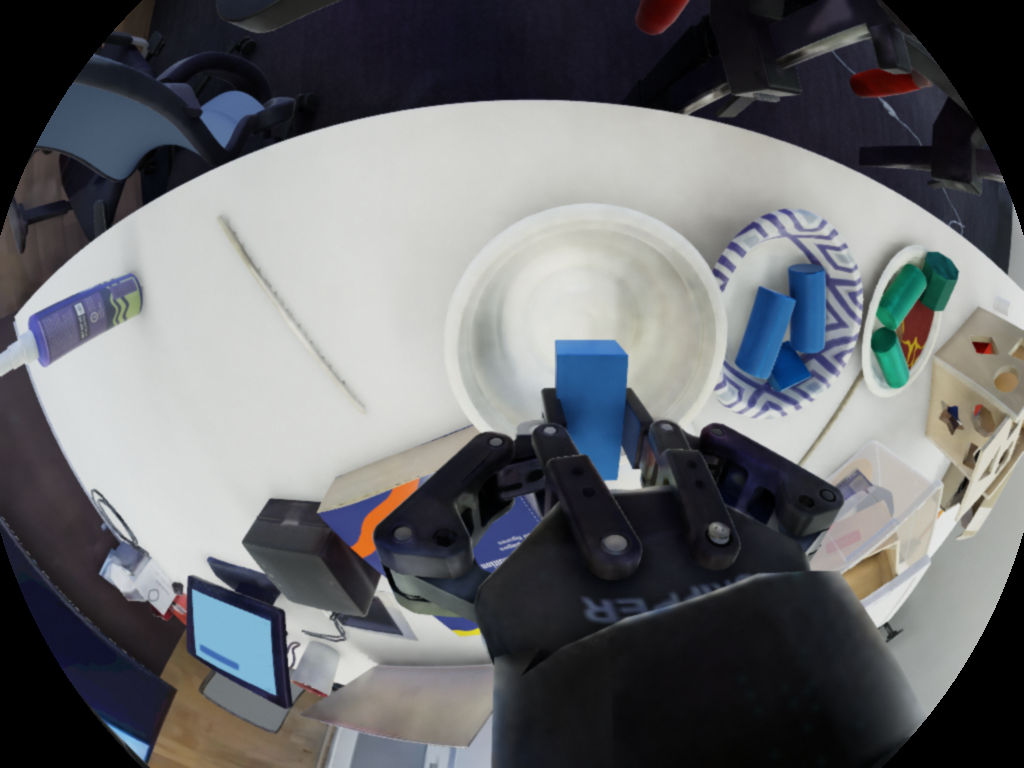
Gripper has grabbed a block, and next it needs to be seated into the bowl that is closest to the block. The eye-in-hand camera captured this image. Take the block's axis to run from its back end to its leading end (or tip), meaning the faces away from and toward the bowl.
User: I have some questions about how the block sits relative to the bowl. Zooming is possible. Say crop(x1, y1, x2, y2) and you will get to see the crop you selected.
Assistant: crop(320, 70, 840, 590)
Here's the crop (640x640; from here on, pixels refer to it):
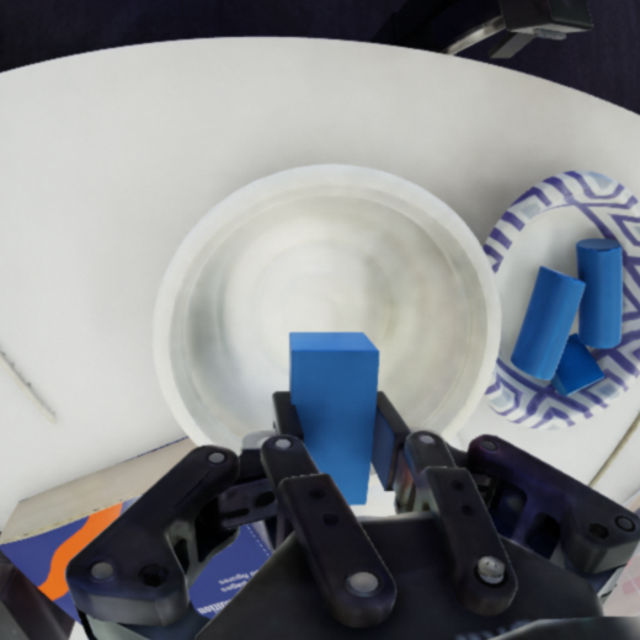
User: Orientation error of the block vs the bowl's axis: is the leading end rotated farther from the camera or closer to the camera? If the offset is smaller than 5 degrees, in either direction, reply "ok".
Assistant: Farther
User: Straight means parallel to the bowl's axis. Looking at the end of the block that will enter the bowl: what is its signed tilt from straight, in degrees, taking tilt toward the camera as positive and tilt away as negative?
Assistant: -8°
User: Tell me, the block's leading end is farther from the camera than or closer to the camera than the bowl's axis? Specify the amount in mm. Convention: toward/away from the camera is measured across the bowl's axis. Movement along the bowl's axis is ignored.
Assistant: Farther, 14 mm
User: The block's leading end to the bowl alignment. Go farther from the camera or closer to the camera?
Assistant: Closer
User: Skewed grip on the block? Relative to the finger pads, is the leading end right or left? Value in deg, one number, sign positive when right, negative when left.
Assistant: 5
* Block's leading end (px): (324, 403)
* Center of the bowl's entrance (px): (334, 353)
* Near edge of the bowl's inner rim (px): (283, 191)
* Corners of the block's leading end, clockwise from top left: (289, 331), (363, 331), (355, 467), (288, 468)
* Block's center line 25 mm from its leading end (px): (331, 428)
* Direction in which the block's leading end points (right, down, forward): [0.09, -0.32, 0.94]
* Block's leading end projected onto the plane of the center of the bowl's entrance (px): (321, 388)
